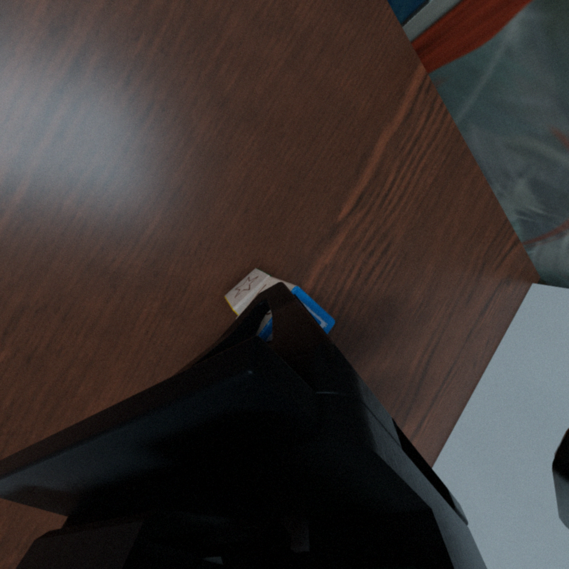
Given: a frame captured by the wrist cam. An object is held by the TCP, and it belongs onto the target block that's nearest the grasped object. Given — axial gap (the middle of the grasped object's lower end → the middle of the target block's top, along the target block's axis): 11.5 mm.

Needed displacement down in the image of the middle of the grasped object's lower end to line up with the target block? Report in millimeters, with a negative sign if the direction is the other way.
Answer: 2
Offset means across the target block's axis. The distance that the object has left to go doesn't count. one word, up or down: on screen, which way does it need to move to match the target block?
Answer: down
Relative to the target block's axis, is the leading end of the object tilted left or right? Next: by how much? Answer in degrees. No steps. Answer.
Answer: 2.8° left
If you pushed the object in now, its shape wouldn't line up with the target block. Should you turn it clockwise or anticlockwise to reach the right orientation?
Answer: Turn it clockwise.
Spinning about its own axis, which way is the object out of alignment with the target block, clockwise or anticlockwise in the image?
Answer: It's out anticlockwise.
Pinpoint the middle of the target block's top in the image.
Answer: (267, 308)
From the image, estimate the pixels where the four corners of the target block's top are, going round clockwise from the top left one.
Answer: (231, 310), (270, 274), (298, 307), (263, 341)
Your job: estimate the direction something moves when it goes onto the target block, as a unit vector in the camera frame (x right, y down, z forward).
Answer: [-0.41, -0.22, 0.89]
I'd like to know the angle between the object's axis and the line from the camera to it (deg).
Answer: 29.3
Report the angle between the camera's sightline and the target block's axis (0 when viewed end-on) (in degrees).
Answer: 27.5
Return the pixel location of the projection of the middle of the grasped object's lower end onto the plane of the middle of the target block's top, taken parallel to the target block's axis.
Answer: (264, 306)
